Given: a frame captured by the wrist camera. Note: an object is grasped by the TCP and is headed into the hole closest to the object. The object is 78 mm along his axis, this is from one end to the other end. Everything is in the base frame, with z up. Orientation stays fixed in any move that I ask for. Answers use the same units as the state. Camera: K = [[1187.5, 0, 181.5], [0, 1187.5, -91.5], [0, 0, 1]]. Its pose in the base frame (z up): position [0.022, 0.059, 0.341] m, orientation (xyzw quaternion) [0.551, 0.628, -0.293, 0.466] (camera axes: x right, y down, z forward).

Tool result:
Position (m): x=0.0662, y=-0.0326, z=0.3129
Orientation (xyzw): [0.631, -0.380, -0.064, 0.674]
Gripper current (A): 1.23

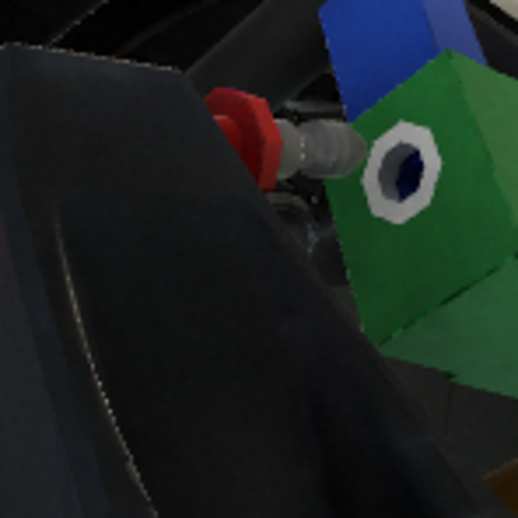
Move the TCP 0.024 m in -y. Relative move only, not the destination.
x=0.0000, y=-0.0240, z=0.0000
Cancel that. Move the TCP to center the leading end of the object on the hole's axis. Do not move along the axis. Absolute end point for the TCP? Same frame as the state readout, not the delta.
x=0.0667, y=-0.0323, z=0.3132
